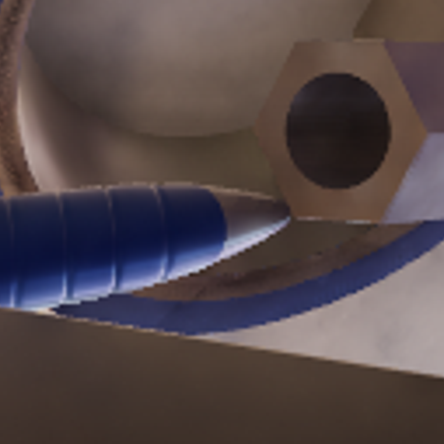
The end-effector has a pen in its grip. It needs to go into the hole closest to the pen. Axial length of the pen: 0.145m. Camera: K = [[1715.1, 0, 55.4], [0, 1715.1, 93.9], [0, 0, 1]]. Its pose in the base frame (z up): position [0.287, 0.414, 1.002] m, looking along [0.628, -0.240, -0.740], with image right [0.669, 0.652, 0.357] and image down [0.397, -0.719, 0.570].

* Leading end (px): (280,212)
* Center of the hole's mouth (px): (336,130)
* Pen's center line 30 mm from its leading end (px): (84,243)
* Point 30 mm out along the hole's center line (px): (161,133)
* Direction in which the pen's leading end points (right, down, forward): [0.72, -0.05, 0.69]
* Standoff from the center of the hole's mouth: 0.0027 m
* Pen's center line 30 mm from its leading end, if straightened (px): (99,226)
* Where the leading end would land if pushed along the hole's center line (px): (295,211)
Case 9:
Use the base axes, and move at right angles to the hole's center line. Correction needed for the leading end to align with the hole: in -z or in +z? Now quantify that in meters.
-z, 0.0010 m
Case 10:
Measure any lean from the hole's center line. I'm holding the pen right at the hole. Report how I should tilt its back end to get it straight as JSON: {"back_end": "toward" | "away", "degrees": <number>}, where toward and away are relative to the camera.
{"back_end": "toward", "degrees": 4}
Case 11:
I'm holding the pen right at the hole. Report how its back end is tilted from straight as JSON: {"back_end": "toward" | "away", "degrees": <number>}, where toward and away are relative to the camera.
{"back_end": "away", "degrees": 4}
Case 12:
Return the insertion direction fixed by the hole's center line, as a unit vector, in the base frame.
[0.92, 0.26, -0.30]
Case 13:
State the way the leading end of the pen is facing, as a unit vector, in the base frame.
[0.90, 0.34, -0.28]
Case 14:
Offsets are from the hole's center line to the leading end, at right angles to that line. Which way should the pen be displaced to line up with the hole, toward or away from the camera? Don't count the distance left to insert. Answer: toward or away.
toward
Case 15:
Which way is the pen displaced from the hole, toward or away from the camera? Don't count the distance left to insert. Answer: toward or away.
away
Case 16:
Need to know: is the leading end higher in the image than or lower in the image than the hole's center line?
Lower
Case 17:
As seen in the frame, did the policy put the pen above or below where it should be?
Below
